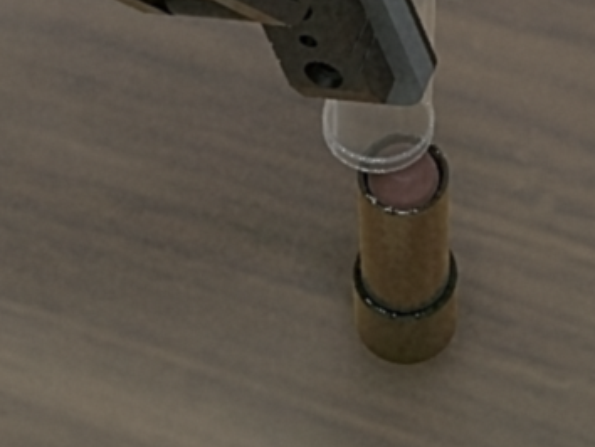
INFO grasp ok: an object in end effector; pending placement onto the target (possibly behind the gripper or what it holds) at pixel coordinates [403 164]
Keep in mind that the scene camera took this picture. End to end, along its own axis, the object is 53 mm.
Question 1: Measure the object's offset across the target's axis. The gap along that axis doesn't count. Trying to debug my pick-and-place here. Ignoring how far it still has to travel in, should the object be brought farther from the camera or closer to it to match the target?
Closer
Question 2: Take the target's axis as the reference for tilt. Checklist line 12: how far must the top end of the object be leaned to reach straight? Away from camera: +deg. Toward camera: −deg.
-9°
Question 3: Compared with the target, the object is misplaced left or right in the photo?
Left
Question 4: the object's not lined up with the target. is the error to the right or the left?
to the left
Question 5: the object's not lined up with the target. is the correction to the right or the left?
to the right
